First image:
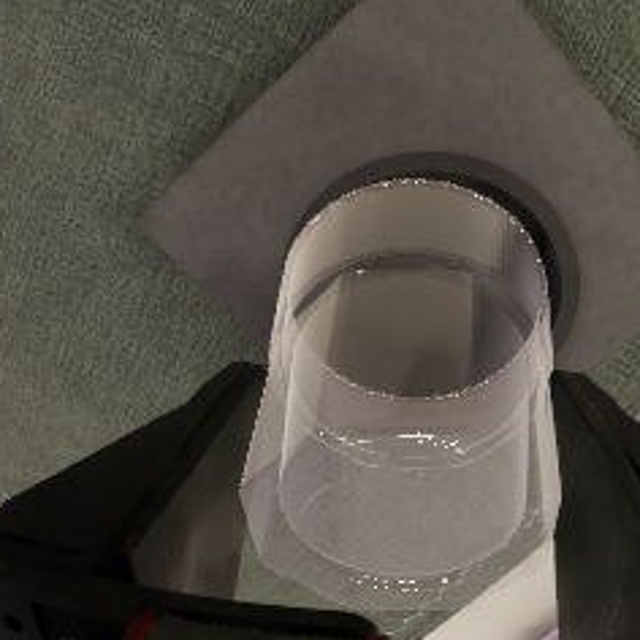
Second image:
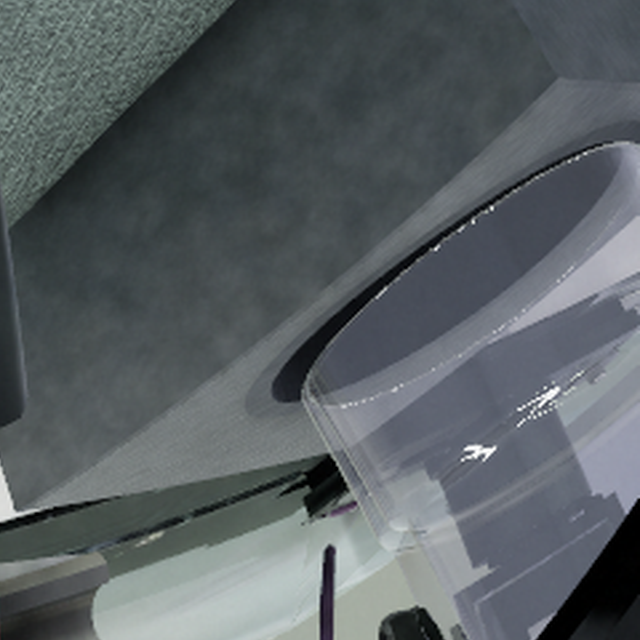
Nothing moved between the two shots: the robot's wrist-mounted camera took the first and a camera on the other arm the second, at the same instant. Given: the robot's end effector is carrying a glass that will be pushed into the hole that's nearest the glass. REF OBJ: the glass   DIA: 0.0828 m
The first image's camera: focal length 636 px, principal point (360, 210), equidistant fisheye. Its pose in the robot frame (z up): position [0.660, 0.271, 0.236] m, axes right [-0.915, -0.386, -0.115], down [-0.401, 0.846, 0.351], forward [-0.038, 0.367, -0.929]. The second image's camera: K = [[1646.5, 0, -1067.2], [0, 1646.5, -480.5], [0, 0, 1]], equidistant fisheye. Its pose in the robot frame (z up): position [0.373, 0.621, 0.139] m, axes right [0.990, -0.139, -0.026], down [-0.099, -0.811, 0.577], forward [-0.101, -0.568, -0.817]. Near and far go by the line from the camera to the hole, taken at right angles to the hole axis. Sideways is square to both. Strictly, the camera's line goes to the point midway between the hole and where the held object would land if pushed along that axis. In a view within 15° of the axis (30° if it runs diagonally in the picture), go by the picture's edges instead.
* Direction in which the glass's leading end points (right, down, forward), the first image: [0.10, -0.41, 0.91]
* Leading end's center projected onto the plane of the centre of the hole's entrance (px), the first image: (414, 296)
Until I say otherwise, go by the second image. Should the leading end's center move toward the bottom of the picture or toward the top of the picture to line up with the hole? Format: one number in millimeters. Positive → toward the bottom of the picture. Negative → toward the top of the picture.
4.5
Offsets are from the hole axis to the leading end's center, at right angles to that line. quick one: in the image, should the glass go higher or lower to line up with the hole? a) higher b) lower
b
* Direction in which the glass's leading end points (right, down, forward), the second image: [0.07, -0.53, 0.84]
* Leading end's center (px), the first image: (414, 301)
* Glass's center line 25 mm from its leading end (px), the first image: (411, 349)
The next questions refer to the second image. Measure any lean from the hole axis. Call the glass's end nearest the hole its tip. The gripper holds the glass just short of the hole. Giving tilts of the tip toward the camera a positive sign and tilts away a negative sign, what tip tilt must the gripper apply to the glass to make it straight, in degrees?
+4°
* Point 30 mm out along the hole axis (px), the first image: (428, 349)
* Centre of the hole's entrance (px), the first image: (430, 298)
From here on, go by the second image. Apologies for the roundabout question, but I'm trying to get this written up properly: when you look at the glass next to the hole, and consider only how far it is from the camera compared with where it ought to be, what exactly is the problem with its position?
It's too far from the camera
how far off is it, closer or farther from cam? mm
farther, 1.9 mm
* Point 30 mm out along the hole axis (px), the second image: (511, 410)
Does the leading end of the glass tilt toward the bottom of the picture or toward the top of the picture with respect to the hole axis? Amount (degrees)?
1 degree down
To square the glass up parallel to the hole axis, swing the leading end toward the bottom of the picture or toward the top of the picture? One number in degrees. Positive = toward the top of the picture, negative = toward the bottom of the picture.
1
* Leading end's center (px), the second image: (478, 285)
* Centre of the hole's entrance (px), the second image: (452, 282)
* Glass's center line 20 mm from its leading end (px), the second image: (518, 368)
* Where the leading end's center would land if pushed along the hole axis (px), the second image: (471, 271)
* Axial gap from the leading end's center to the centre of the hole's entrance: 3.4 mm
